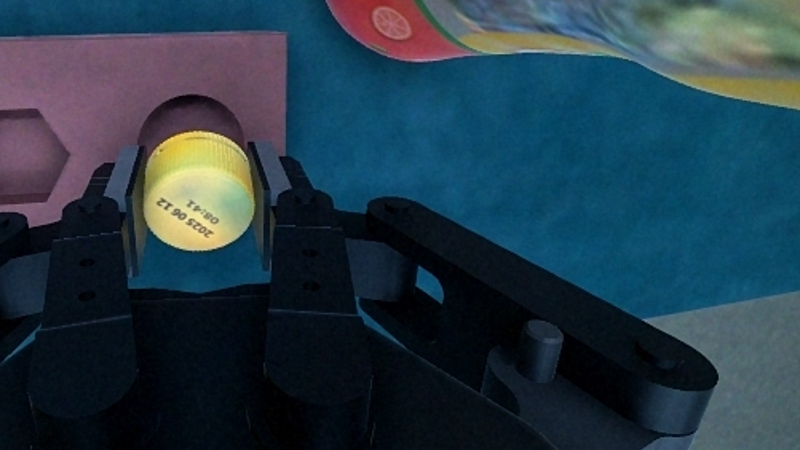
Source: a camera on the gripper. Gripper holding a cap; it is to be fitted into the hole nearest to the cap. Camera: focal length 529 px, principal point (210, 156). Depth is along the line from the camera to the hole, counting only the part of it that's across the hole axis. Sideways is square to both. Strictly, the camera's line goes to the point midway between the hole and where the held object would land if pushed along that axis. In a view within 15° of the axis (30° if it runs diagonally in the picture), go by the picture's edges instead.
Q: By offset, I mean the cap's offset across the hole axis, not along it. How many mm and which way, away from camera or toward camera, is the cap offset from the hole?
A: 4.0 mm away from the camera.
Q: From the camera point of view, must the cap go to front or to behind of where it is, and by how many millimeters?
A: To front, 4.0 mm
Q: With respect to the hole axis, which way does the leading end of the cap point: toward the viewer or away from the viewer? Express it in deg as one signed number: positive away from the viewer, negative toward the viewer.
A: -17
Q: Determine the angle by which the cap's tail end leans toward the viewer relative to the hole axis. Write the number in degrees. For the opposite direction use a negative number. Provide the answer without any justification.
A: -17
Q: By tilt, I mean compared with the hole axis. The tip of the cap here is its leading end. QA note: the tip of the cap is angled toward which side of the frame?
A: Right
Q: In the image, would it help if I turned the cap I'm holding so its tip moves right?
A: No
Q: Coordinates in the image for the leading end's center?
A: (198, 175)
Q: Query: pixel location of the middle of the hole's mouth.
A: (191, 148)
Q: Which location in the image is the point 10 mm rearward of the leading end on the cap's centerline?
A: (198, 197)
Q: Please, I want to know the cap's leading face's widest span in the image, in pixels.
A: 105
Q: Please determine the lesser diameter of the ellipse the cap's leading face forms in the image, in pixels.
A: 84
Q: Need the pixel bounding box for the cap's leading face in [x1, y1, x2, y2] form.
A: [145, 130, 250, 215]
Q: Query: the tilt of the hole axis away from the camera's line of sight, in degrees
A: 15
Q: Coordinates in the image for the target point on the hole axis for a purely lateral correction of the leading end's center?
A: (197, 161)
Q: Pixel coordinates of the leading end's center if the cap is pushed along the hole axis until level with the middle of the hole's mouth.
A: (191, 161)
